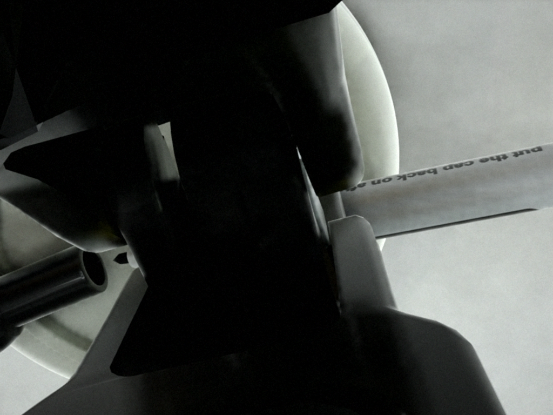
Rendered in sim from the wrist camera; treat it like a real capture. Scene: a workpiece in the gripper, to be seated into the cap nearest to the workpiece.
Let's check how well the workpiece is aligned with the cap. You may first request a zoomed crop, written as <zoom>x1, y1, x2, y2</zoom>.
<zoom>30, 230, 130, 330</zoom>
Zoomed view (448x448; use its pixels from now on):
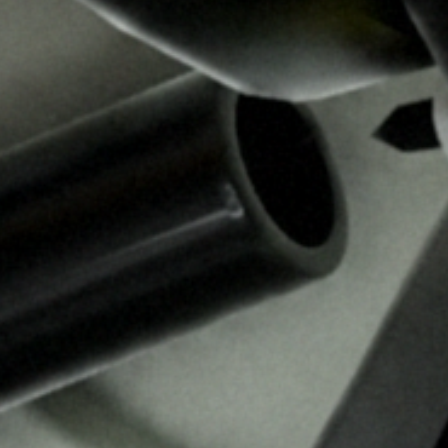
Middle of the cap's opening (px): [286, 164]
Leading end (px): [369, 135]
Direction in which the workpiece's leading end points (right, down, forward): [-0.95, 0.19, 0.24]
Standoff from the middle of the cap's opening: 4.6 mm
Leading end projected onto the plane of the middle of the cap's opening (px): [269, 176]

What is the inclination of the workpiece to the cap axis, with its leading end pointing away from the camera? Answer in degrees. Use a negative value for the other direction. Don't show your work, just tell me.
6

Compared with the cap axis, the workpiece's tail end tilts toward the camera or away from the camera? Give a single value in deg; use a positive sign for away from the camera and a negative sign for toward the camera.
-6

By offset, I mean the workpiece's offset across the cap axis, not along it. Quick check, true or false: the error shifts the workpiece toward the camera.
True

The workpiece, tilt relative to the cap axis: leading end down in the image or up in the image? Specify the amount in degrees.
Up, 10°

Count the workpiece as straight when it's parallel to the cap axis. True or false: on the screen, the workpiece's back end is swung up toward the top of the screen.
False
